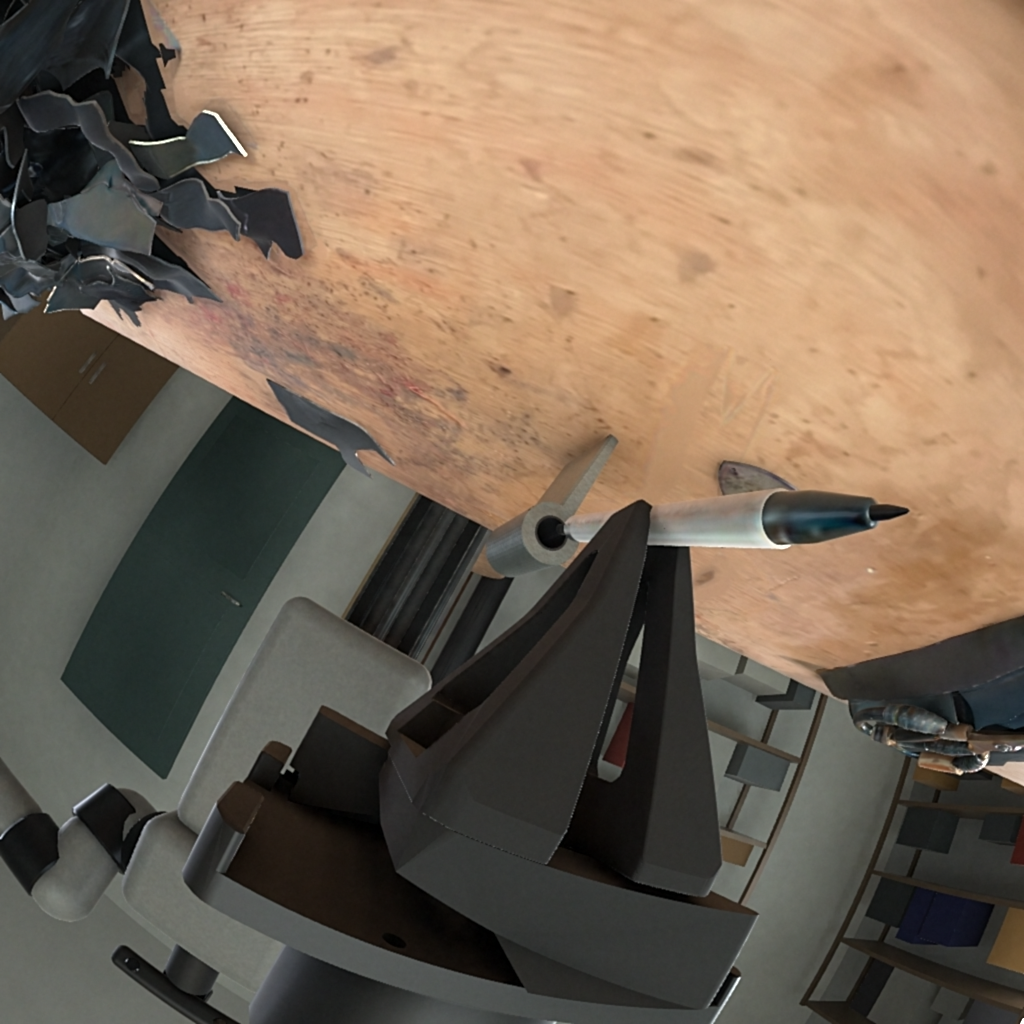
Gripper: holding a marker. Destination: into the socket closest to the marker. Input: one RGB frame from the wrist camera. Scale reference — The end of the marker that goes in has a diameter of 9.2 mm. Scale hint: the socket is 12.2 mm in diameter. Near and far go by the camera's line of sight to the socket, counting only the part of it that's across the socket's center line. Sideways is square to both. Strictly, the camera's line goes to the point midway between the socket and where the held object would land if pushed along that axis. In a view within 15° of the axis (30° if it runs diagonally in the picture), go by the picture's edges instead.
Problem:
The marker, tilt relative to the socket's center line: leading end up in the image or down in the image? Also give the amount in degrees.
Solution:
Up, 6°

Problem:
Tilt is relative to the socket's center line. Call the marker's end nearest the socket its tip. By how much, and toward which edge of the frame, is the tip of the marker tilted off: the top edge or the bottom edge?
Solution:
6° toward the top edge

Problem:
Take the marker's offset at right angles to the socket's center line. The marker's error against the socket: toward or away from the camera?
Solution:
Away

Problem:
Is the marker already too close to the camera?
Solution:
No

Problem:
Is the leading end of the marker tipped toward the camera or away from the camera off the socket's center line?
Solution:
Away

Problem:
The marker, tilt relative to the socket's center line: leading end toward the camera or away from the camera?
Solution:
Away
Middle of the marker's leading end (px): (560, 529)
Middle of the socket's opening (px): (551, 533)
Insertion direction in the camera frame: [-0.34, 0.22, 0.92]
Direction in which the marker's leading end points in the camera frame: [-0.18, 0.04, 0.98]
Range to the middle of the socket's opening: 19.6 cm
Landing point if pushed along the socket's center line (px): (558, 530)
